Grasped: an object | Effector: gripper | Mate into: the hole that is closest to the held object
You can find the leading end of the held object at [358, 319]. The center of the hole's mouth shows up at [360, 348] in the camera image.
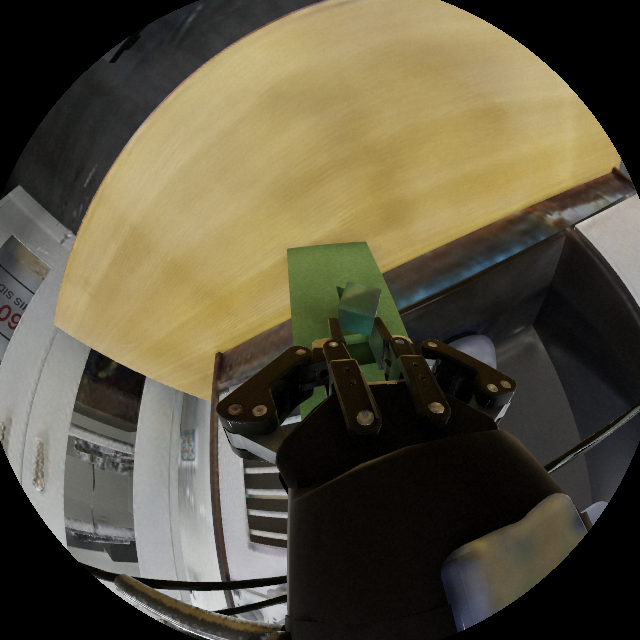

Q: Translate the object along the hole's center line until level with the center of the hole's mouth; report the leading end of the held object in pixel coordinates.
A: [355, 331]

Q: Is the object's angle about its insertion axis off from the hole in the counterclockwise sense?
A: No.

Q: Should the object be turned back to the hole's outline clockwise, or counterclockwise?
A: counterclockwise

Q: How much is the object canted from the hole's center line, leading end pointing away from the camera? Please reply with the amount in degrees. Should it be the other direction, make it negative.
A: 3

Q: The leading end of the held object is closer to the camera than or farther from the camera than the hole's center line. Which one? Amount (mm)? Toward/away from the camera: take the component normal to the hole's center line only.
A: farther, 15.6 mm

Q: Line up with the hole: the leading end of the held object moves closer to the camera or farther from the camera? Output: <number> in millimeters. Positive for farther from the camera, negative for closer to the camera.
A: -15.6

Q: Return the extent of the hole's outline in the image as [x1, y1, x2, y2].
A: [340, 331, 382, 367]

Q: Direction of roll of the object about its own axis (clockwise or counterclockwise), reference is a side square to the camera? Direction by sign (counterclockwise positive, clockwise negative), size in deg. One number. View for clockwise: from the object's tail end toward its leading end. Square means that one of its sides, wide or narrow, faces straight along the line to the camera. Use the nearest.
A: -8

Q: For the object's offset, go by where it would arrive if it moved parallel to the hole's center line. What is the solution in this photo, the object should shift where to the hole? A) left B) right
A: B

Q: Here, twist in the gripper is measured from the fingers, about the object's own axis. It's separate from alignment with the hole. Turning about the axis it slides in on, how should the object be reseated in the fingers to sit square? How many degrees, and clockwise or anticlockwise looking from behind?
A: 22 degrees anticlockwise

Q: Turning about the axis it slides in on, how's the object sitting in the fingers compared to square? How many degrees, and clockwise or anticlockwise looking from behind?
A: 22 degrees clockwise

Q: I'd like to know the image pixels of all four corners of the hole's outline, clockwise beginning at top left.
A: [340, 336], [373, 331], [382, 361], [346, 367]

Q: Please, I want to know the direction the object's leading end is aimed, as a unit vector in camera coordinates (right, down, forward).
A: [0.06, 0.56, 0.83]

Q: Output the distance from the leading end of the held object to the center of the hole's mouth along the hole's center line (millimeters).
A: 16.4 mm

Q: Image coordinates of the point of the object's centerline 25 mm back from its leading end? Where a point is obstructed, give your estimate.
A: [360, 298]
